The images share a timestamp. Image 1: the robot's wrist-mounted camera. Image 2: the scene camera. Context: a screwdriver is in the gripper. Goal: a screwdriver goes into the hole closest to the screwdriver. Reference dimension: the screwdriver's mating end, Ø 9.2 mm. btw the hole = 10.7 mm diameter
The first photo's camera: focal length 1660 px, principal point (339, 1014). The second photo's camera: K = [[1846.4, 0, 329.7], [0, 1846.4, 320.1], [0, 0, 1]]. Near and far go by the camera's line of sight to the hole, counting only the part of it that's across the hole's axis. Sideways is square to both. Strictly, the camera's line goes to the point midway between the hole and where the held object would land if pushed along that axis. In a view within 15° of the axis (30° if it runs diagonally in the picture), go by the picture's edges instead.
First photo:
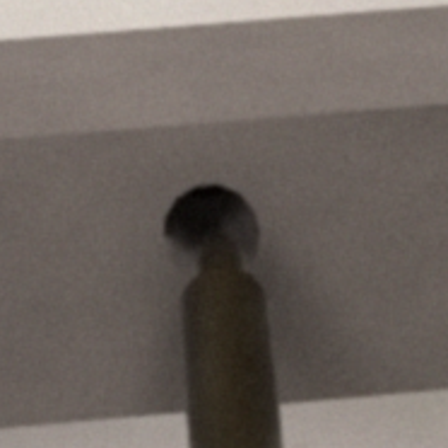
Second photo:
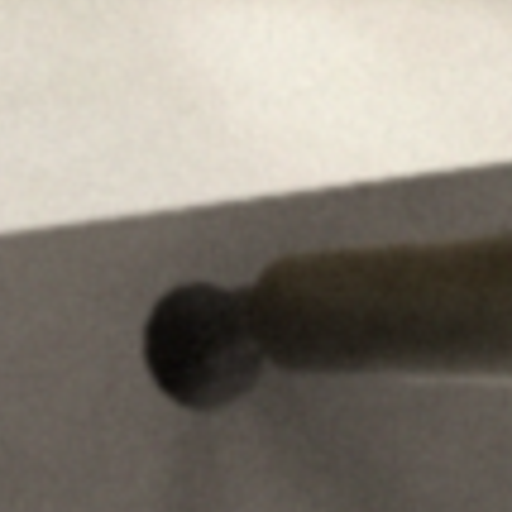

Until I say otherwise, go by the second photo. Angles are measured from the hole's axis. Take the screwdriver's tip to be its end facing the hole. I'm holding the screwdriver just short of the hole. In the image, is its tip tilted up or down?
Up

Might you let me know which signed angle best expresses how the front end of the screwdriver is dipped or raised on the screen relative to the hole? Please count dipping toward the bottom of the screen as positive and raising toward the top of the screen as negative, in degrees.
-10°

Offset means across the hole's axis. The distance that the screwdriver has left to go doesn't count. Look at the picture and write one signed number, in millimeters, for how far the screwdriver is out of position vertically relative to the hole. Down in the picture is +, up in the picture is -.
-2.0 mm

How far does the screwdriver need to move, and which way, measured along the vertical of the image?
2.0 mm toward the bottom

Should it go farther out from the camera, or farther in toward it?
Farther in toward the camera, 1.1 mm.

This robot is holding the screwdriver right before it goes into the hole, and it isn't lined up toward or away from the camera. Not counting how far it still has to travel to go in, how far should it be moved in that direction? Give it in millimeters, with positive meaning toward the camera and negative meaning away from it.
+1.1 mm
